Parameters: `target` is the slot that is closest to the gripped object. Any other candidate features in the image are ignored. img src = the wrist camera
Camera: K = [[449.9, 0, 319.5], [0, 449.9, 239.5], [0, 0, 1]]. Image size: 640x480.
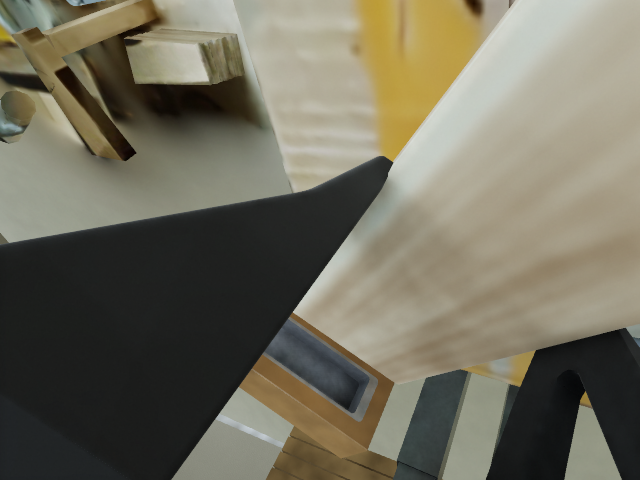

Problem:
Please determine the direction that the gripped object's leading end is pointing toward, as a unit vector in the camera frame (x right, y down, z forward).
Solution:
[-0.27, 0.39, 0.88]
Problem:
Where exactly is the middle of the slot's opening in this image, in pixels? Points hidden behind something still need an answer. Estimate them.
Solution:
[311, 359]
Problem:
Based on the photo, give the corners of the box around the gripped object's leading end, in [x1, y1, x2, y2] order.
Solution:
[284, 276, 414, 386]
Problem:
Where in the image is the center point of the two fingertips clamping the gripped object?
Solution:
[475, 247]
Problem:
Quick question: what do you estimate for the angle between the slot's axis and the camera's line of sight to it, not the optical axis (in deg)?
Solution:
27.0 degrees
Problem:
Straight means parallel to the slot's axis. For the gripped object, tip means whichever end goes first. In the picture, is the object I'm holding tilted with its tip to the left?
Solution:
No
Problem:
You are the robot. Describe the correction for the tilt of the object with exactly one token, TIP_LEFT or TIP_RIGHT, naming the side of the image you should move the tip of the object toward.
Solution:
TIP_LEFT
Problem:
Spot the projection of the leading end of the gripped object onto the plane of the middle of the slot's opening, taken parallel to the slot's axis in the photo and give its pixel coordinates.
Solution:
[313, 360]
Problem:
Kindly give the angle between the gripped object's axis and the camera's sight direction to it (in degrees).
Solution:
23.0 degrees
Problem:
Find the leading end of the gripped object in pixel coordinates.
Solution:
[350, 330]
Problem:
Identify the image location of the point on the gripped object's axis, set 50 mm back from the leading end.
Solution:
[415, 289]
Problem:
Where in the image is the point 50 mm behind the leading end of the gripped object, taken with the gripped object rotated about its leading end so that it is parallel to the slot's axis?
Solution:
[431, 267]
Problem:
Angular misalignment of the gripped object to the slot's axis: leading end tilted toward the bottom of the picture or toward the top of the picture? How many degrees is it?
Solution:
up, 8.2 degrees
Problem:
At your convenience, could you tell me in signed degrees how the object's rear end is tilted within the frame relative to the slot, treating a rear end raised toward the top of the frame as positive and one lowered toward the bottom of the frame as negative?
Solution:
-8.2°
